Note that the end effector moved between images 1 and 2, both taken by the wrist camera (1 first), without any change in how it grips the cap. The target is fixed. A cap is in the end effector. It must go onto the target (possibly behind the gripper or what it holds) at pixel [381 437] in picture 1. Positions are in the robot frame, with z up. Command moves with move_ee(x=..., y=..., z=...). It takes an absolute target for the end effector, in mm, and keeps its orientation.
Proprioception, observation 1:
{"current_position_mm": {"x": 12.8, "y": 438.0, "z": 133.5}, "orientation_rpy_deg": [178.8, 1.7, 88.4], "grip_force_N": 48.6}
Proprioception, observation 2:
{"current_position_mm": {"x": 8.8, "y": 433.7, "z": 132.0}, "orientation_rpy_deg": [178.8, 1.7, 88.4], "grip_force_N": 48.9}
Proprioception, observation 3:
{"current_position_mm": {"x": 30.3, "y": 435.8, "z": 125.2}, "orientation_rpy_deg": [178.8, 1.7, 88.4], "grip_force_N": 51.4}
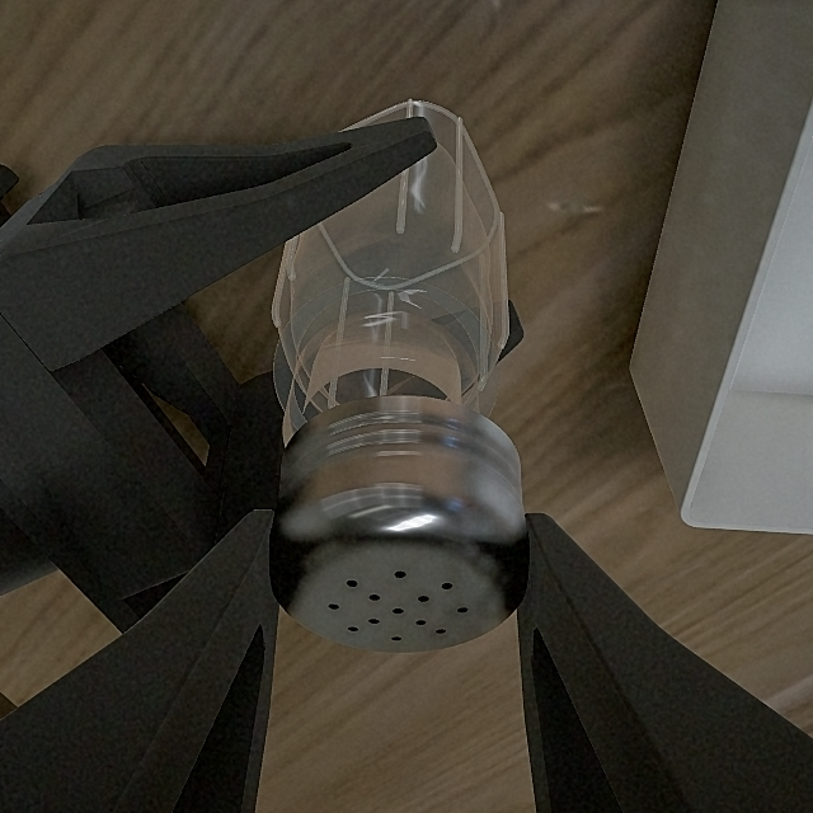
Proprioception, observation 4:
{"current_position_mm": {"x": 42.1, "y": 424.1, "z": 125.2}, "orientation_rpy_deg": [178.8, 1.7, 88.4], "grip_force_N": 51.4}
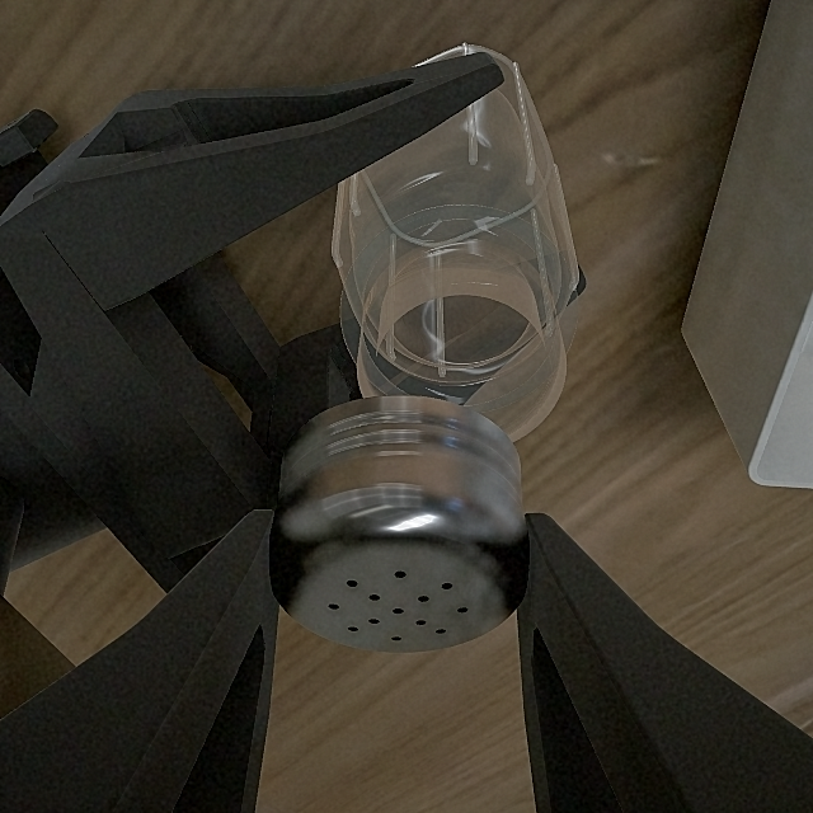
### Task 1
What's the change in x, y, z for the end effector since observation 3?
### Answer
{"x": 11.8, "y": -11.7, "z": 0.0}
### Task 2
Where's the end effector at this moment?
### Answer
{"x": 42.1, "y": 424.1, "z": 125.2}
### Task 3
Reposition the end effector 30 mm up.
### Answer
move_ee(x=42.1, y=424.1, z=155.2)
